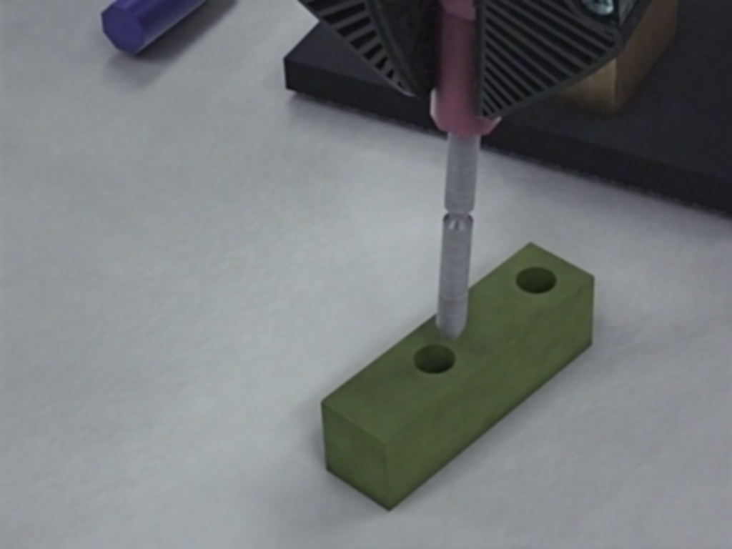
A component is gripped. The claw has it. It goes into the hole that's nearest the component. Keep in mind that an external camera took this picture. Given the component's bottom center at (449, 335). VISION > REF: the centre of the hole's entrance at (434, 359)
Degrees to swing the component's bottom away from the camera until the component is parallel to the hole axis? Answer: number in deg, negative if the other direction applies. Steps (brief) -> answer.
Bottom at (449, 335)
50 mm back along its center line: (463, 140)
If it were straight, that would be at (445, 138)
The difference has a component of 1.6 px towards the camera
At about 3.19 px/mm, that's 1.6 / 3.19 = 0.5 mm
Its top leans asin(0.5 / 50) = 1° that way, so its bottom points away from the camera
Final answer: -1
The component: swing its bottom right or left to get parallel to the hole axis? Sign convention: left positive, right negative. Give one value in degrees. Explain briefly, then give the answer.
Bottom at (449, 335)
50 mm back along its center line: (463, 140)
If it were straight, that would be at (445, 138)
The difference has a component of 18.8 px right
At about 5.34 px/mm, that's 18.8 / 5.34 = 3.5 mm
Its top leans asin(3.5 / 50) = 4° that way, so its bottom points left
Final answer: -4
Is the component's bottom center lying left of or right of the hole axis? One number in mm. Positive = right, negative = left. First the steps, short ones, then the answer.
Bottom at (449, 335), hole at (434, 359)
Gap along the axis ≈ 6.7 mm
Pushed straight in, it lands at (450, 359)
Its miss has a component of 16.2 px right
Scale that way ≈ 4.85 px/mm
Offset = 16.2 / 4.85 = 3.3 mm
Final answer: 3.3
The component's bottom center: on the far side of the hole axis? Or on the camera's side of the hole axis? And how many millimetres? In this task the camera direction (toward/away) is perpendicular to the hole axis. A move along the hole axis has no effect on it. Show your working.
Bottom at (449, 335), hole at (434, 359)
Gap along the axis ≈ 6.7 mm
Pushed straight in, it lands at (450, 359)
Its miss has a component of 0.7 px towards the camera
Scale that way ≈ 3.31 px/mm
Offset = 0.7 / 3.31 = 0.2 mm
Final answer: Camera's side, 0.2 mm
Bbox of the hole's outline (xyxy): [412, 344, 455, 373]
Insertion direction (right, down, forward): [0.05, 0.76, 0.65]
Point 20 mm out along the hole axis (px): (431, 285)
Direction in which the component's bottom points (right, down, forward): [-0.02, 0.75, 0.66]
